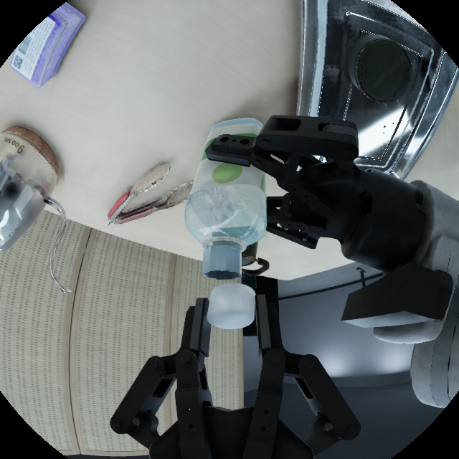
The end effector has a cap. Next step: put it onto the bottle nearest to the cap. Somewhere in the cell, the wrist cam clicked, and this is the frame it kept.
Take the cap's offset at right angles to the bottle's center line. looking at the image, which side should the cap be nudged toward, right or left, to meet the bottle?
left
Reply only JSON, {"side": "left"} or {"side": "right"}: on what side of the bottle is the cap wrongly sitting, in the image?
{"side": "right"}
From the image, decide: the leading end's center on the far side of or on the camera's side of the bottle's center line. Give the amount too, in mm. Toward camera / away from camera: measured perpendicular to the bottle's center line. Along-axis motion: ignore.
Hard to tell from this view: somewhere between 1.0 mm to the far side and 13.0 mm to the far side. A closer look or another angle would help.
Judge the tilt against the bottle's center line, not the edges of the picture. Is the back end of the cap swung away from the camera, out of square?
No
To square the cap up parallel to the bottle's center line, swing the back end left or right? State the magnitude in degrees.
0 deg
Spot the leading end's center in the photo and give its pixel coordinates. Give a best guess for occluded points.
[233, 295]
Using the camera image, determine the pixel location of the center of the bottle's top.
[222, 275]
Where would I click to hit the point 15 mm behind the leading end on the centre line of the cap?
[232, 314]
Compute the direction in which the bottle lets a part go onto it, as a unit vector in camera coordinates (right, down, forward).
[0.02, -0.88, 0.47]
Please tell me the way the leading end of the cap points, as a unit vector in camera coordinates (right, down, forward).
[0.02, -0.62, 0.79]
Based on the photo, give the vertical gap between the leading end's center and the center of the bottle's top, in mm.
12.4
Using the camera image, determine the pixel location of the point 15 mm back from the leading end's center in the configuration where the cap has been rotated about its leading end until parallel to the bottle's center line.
[232, 316]
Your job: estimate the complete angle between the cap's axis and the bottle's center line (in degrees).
24
